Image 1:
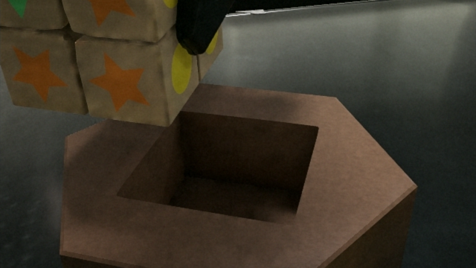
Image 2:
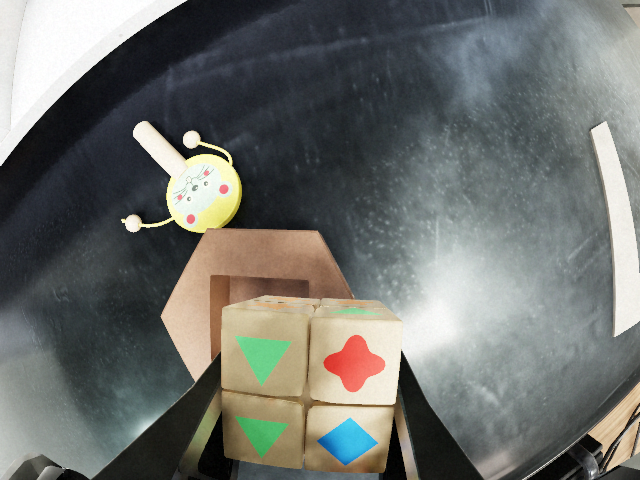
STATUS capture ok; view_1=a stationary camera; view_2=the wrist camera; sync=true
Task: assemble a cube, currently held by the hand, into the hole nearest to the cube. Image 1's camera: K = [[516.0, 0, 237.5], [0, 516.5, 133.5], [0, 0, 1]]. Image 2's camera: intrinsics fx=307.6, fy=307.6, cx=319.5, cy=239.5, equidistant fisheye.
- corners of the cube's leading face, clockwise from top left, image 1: (12, 108), (96, 40), (224, 52), (168, 130)
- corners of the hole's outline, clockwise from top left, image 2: (210, 274), (309, 279), (306, 380), (211, 369)
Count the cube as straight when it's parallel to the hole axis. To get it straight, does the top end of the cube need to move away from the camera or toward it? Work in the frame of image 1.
Away
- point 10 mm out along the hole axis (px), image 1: (225, 131)
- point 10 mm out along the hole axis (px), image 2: (251, 333)
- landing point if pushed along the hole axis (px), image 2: (321, 339)
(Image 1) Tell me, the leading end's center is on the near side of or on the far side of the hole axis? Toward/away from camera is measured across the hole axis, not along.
far side
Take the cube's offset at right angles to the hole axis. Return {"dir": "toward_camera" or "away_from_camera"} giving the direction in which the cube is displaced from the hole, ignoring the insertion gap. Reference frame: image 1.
{"dir": "away_from_camera"}
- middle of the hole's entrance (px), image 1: (226, 158)
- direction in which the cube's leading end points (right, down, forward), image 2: [0.06, 0.09, 0.99]
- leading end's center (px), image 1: (127, 78)
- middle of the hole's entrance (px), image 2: (256, 328)
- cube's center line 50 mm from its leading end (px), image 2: (305, 403)
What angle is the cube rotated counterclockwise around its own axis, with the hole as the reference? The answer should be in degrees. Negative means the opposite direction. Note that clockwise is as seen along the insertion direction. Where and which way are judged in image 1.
-0.8
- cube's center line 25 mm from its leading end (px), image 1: (113, 1)
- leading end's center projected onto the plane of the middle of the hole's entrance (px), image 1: (135, 139)
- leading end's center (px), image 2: (318, 354)
